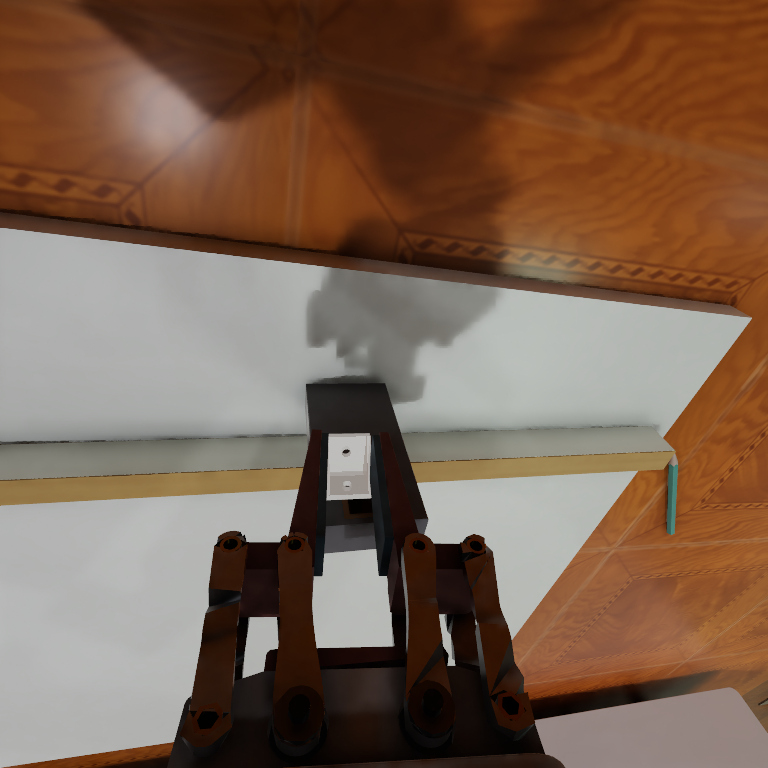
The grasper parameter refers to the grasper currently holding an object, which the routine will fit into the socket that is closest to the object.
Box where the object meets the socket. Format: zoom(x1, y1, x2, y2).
zoom(260, 400, 420, 560)
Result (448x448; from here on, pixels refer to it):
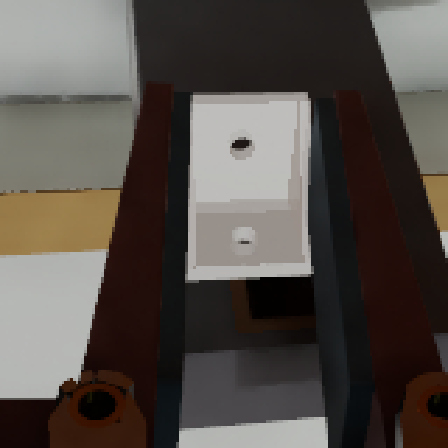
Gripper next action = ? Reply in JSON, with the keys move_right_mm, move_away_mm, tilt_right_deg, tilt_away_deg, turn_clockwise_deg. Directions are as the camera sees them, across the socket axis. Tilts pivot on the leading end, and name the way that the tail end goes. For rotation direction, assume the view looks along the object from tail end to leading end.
{"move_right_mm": 11.9, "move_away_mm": 3.4, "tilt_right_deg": 2, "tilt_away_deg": -11, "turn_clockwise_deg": -1}
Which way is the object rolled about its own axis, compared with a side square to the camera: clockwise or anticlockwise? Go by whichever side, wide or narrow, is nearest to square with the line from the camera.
Anticlockwise
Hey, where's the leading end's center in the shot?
[241, 239]
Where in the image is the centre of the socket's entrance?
[309, 263]
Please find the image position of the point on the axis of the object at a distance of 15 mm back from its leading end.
[248, 163]
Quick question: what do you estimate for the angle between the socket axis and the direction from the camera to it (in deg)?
41
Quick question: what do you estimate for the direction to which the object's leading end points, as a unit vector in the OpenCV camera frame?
[-0.11, 0.90, 0.42]
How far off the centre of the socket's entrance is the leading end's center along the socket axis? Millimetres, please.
7.7 mm
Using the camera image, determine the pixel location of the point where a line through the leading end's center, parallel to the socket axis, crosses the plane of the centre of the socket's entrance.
[238, 269]
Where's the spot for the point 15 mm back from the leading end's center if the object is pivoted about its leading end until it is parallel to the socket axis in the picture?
[249, 175]
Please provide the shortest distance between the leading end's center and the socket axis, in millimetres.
12.4
